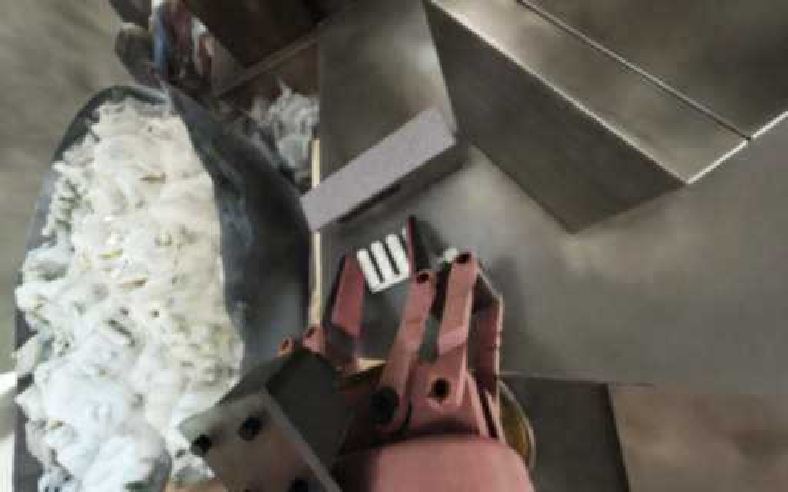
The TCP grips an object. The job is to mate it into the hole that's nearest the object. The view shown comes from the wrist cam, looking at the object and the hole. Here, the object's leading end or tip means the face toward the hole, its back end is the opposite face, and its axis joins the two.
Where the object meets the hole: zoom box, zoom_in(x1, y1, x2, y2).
zoom_in(280, 140, 450, 310)
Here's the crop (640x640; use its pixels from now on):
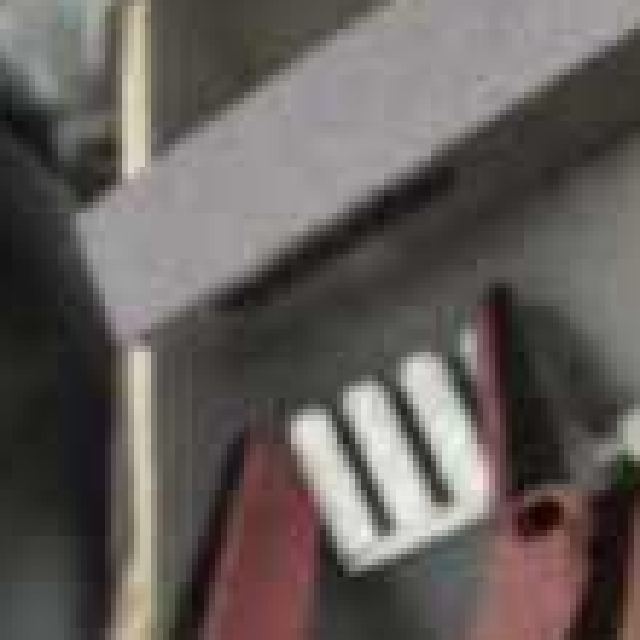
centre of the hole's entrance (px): (332,246)
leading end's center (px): (388,374)
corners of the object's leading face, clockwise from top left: (281,425), (488,318), (500,321), (300,424)
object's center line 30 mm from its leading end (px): (451,520)
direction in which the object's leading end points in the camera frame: [-0.40, -0.91, 0.15]
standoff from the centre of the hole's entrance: 20 mm
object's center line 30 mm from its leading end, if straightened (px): (450,520)
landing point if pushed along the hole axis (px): (349,283)
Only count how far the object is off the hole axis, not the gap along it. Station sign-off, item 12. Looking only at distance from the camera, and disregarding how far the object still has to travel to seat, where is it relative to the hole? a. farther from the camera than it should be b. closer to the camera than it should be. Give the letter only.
a
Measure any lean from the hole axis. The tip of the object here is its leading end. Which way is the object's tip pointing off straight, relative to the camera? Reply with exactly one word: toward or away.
toward
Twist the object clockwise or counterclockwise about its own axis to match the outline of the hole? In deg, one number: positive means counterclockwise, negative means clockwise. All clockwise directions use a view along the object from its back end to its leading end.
-1
